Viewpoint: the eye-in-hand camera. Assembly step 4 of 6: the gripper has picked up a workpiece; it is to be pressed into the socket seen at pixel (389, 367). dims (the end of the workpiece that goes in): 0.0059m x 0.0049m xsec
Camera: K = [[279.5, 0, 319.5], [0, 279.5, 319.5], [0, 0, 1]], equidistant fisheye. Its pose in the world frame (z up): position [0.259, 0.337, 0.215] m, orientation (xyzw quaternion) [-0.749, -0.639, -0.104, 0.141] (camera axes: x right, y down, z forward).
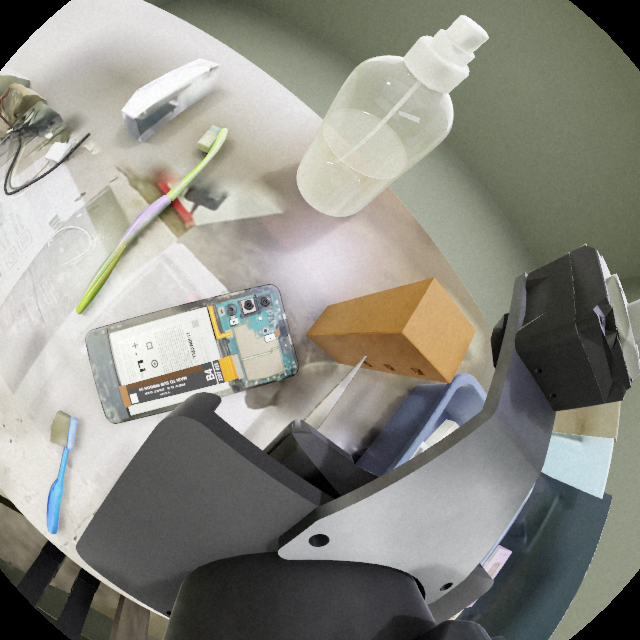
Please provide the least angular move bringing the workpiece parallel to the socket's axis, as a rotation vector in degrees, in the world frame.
[-1, -1, 3]
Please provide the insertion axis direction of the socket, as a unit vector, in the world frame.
[-0.66, 0.75, 0.00]
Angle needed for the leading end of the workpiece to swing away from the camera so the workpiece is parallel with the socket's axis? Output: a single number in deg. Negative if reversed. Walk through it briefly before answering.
If it were straight, the workpiece would be seen about 75° from end-on
It's seen about 75° from end-on
Its rear end leans 75 - 75 = 0°
Final answer: 0
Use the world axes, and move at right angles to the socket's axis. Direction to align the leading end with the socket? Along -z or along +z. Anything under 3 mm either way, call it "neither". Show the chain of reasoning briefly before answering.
Move right ≈ 14.9 mm, along [0.66, 0.59, 0.47]
Move farther from the camera ≈ 2.8 mm, along [0.35, 0.31, -0.88]
z: 14.9 × 0.47 + 2.8 × -0.88 = 4.5 mm
Final answer: +z
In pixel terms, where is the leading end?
(365, 356)
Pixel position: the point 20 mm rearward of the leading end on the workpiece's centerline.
(343, 383)
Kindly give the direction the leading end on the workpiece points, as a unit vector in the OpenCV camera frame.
[0.63, -0.73, 0.26]
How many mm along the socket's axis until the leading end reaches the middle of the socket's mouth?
3.0 mm
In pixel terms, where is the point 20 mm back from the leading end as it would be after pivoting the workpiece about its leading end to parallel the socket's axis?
(345, 385)
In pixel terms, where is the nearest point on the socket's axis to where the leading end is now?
(386, 371)
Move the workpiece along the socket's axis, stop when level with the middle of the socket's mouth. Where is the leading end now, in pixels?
(368, 351)
